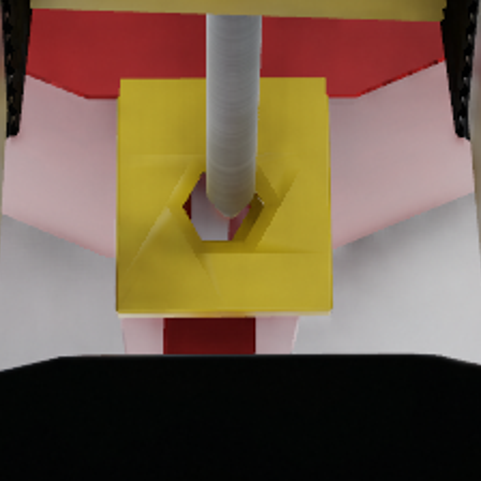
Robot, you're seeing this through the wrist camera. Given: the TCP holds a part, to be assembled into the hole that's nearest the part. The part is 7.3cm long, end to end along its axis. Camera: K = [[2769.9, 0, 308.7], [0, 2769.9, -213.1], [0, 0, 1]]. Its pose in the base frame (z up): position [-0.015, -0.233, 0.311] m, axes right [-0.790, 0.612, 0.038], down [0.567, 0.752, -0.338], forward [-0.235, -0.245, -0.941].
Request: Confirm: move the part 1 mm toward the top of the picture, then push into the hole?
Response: Not yet. Tilt the part's top 10° toward the bottom of the picture, pivoting on its leading end. Then make that move, and push it straight in.
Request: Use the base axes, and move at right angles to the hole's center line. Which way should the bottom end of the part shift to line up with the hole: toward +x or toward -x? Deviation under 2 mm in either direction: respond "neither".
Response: neither
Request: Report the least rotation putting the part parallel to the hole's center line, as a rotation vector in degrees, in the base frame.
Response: [-8, 6, 0]
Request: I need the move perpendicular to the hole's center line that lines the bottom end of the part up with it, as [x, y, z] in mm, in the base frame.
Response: [-0.1, -1.0, 0.0]
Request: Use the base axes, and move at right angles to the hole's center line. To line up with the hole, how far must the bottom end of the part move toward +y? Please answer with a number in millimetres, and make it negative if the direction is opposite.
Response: -1
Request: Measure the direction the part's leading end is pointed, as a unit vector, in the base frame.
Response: [0.10, 0.14, -0.98]
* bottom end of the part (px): [230, 210]
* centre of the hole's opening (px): [223, 203]
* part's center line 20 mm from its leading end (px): [232, 115]
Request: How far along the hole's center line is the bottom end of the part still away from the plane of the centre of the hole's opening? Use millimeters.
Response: Unclear from nearly end-on: about 0 to 16 mm. A look from the side would settle it.
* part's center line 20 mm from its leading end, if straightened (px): [233, 159]
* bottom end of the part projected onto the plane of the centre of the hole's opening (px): [229, 214]
